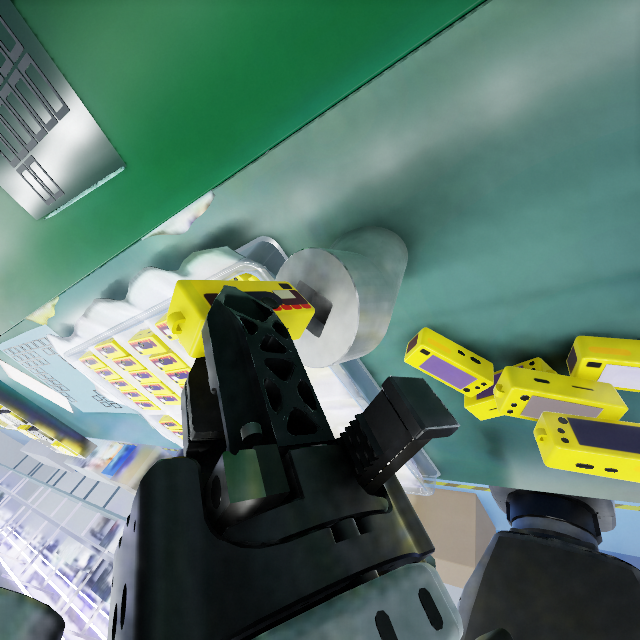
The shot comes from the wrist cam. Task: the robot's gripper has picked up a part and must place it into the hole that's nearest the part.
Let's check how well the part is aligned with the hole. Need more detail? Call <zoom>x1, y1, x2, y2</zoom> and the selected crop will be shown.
<zoom>90, 200, 340, 450</zoom>
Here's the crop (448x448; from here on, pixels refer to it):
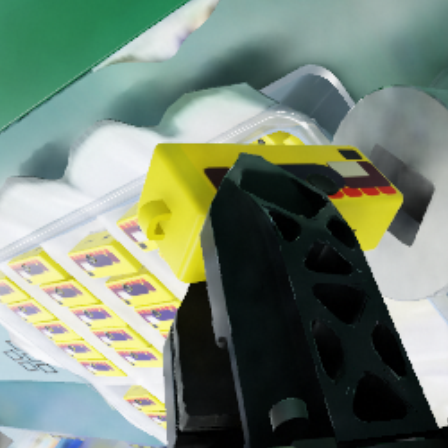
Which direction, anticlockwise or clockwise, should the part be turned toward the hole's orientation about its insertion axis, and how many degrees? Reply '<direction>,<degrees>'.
anticlockwise,9
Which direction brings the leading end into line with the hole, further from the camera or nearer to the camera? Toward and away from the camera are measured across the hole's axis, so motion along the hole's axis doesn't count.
nearer
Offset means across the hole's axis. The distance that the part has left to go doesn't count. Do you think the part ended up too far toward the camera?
No
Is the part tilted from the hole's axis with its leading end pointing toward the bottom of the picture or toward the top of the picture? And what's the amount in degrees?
0°
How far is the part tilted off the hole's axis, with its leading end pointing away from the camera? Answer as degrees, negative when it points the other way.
1
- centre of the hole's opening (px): (392,195)
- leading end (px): (367,196)
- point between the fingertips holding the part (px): (235,201)
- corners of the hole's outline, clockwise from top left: (375,141), (436,185), (410,250), (354,203)
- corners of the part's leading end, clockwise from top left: (356,144), (408,197), (378,250), (330,196)
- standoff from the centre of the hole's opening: 4.1 mm
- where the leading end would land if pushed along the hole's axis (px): (377,196)
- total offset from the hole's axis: 6.5 mm
